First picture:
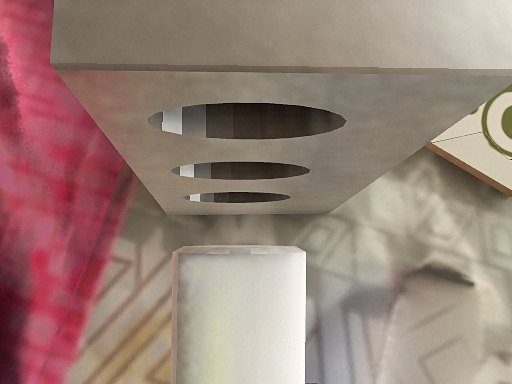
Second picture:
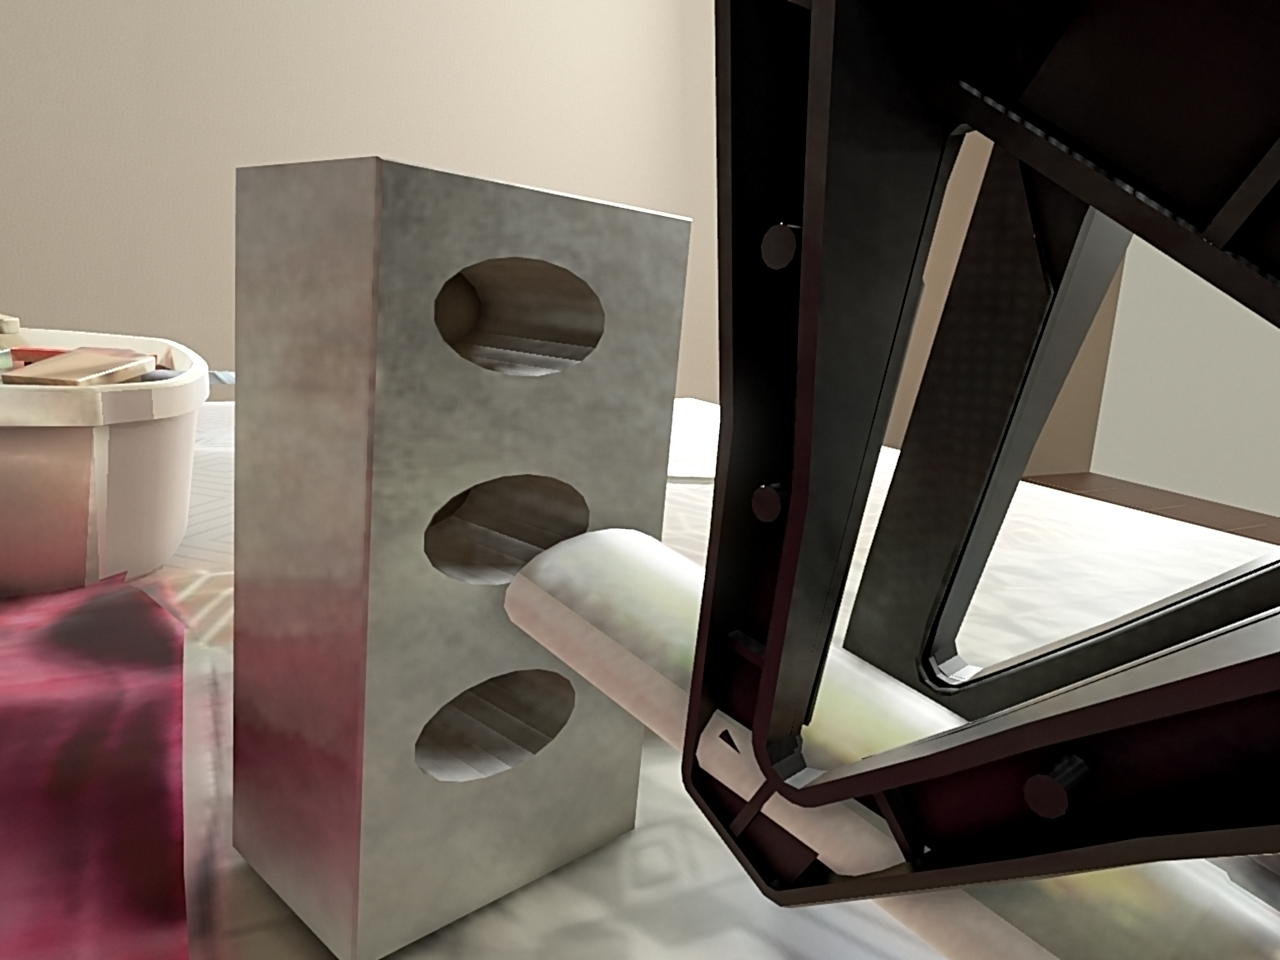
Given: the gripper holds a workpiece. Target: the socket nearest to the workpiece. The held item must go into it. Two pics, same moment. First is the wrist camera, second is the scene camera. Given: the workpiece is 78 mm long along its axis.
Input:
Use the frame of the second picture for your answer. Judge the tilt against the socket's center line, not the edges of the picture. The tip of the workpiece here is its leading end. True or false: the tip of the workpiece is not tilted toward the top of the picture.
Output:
False
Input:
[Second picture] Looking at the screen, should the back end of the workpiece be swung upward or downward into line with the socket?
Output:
upward
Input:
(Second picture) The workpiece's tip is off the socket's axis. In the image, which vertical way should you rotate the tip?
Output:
Down
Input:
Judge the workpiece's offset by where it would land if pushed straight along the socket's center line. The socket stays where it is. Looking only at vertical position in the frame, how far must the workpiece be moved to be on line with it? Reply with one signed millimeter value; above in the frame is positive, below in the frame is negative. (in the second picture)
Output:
+2 mm
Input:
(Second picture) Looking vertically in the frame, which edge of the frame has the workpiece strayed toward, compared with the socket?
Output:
The bottom edge
